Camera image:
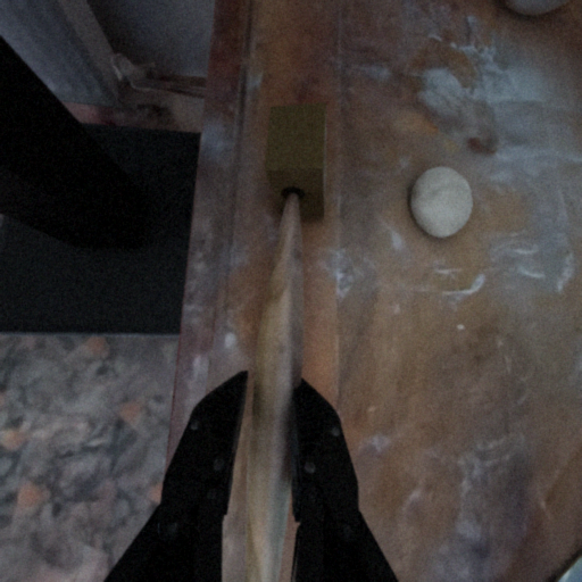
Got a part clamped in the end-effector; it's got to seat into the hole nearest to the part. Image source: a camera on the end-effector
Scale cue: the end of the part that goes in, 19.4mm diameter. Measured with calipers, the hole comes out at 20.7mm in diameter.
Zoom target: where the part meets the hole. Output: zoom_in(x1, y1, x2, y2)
zoom_in(230, 140, 350, 260)
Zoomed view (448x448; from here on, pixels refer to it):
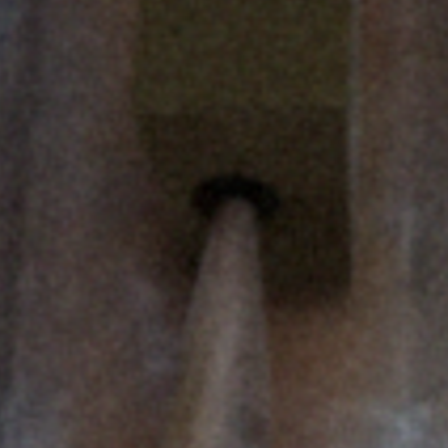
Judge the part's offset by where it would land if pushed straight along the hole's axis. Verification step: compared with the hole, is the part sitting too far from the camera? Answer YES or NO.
NO
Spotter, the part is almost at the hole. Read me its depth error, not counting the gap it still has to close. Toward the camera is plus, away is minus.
+3 mm
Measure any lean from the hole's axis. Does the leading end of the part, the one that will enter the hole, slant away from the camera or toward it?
away
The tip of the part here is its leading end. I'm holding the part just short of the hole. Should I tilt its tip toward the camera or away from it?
Toward the camera.
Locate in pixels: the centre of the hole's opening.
(235, 202)
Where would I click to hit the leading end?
(235, 204)
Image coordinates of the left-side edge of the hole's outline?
(190, 199)
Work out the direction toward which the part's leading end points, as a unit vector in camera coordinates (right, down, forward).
[0.07, -0.97, 0.23]
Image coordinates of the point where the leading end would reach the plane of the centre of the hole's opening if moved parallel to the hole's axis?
(236, 196)
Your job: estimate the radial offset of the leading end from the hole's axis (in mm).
3
